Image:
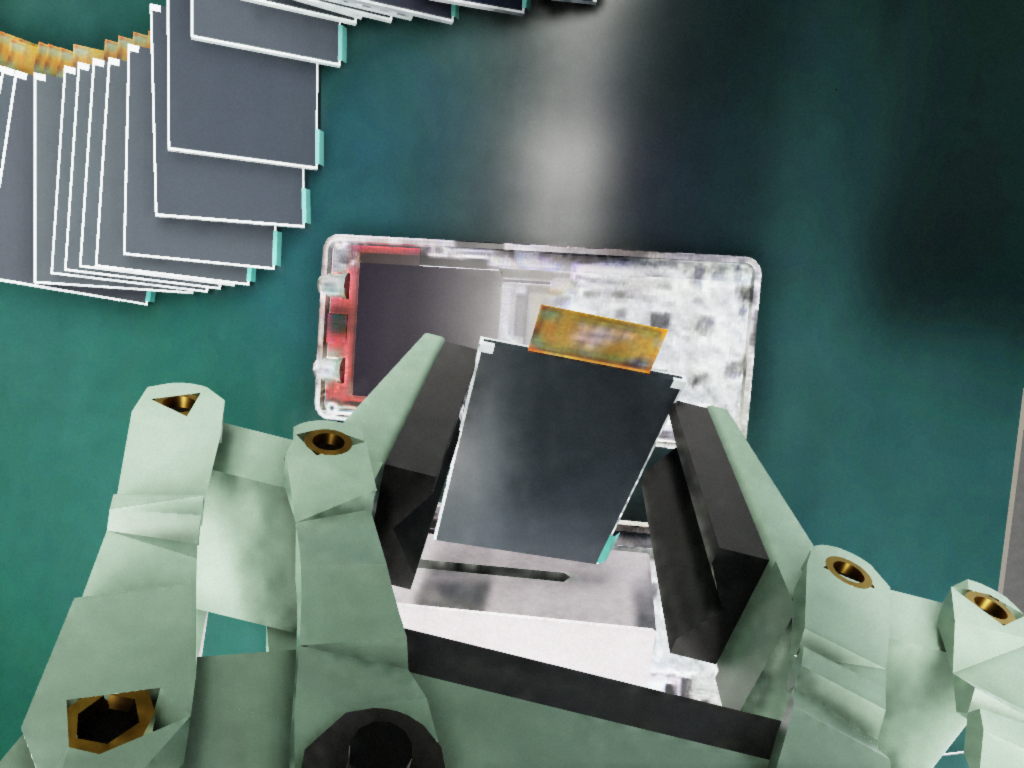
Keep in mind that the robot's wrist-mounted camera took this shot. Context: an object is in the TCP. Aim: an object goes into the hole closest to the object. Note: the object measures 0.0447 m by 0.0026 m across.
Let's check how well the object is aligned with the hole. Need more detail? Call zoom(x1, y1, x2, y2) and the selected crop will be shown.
zoom(190, 130, 760, 700)
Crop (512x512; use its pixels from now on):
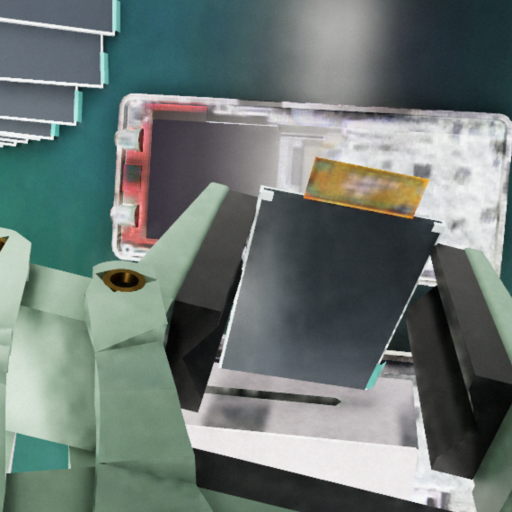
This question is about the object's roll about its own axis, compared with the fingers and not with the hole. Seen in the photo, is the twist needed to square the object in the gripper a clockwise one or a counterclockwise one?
It's a clockwise twist.
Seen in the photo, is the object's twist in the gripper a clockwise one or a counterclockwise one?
It's a counterclockwise twist.
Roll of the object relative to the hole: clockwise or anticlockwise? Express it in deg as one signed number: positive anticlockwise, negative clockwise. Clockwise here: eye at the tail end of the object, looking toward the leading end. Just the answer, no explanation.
7
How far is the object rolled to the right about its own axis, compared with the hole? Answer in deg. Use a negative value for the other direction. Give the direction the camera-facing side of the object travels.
7
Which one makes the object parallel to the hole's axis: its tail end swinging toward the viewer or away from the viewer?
away
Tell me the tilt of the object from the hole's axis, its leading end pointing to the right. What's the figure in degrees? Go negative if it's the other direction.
-11
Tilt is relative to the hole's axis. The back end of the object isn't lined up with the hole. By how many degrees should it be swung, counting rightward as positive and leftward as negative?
-11°
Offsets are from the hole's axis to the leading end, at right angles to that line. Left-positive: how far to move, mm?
9.2 mm
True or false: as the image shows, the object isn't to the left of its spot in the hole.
True
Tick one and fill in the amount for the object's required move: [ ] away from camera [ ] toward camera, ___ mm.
Away from camera, 4.5 mm
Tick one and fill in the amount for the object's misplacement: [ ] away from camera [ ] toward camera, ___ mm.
Toward camera, 4.5 mm
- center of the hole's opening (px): (265, 395)
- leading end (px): (297, 378)
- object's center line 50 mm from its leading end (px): (343, 243)
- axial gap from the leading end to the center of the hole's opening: 10.6 mm
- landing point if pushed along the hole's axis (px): (296, 406)
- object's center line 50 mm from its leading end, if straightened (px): (300, 221)
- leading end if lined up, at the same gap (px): (264, 367)
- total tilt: 14°
